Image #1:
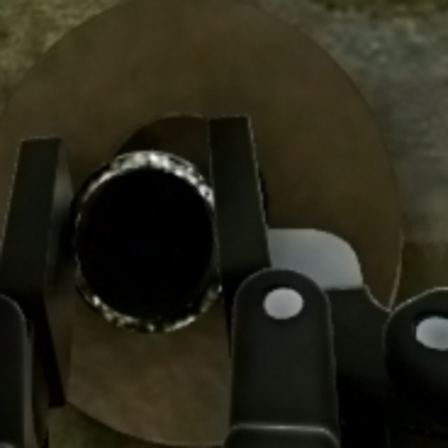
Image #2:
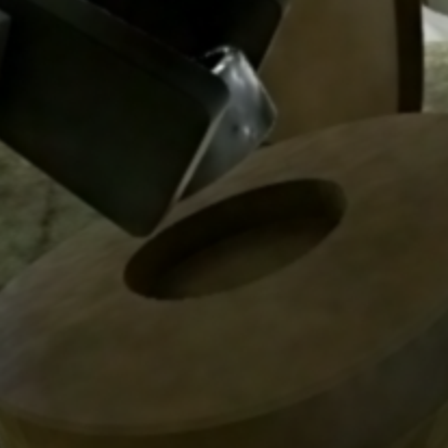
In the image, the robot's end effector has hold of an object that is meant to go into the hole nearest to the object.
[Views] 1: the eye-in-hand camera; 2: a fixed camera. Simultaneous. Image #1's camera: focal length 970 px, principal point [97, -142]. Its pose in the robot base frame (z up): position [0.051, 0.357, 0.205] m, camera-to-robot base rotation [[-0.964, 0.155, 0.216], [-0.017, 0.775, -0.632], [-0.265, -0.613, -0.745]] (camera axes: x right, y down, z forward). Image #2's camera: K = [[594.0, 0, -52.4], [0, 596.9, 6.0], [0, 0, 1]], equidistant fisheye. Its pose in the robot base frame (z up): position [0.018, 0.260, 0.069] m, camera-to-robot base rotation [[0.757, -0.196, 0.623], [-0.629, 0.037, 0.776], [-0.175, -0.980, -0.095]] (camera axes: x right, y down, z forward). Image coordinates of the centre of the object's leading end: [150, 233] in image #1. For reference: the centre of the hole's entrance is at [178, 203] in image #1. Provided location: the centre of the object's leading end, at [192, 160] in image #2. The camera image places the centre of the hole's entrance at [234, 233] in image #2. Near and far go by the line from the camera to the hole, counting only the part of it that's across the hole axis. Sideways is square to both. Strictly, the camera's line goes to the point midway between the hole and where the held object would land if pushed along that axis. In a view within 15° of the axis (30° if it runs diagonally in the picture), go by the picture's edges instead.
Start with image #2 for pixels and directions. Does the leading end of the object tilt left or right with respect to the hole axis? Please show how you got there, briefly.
Leading end at [192, 160]
10 mm back along its center line: [159, 102]
If it were straight, that would be at [169, 97]
The difference has a component of 11.6 px left
At about 6.92 px/mm, that's 11.6 / 6.92 = 1.7 mm
Its rear end leans asin(1.7 / 10) = 10° that way, so its leading end points right
Answer: right
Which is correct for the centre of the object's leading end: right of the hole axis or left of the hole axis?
left
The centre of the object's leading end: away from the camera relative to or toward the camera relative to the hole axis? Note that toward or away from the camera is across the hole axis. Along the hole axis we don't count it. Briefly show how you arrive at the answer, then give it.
Leading end at [192, 160], hole at [234, 233]
Gap along the axis ≈ 10.9 mm
Pushed straight in, it lands at [215, 226]
Its miss has a component of 13.8 px away from the camera
Scale that way ≈ 2.41 px/mm
Offset = 13.8 / 2.41 = 5.7 mm
Answer: away
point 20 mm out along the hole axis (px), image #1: [157, 201]
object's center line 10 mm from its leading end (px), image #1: [146, 241]
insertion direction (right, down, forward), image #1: [0.26, 0.34, 0.91]
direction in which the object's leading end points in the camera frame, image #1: [0.11, 0.25, 0.96]
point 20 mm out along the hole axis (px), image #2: [187, 102]
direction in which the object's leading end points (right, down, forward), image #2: [0.52, 0.84, -0.15]
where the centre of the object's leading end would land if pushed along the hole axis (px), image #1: [162, 232]
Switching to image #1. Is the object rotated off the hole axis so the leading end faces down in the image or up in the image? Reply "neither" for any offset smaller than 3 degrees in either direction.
up
